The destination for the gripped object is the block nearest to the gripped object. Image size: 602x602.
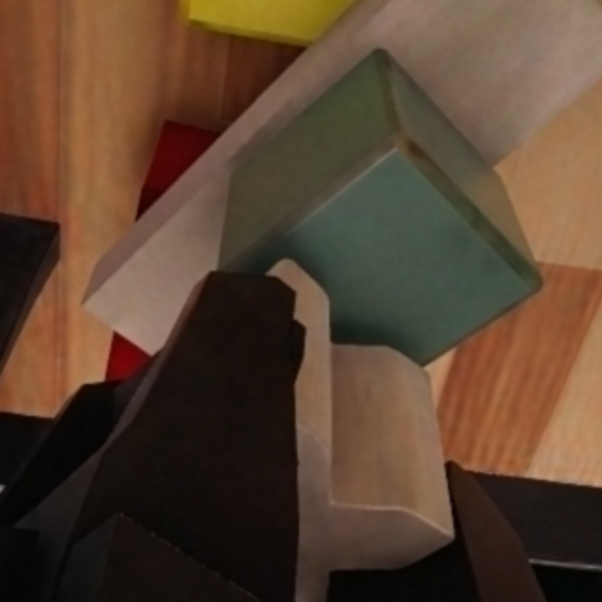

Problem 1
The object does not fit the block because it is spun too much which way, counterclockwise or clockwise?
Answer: counterclockwise
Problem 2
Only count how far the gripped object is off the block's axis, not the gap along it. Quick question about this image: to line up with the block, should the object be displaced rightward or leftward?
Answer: It should be displaced rightward.
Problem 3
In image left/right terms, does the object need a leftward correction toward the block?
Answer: No
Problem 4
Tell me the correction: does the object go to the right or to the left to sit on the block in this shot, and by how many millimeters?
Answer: To the right, 11.6 millimeters
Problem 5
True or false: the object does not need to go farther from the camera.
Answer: True
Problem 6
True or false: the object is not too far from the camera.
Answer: False
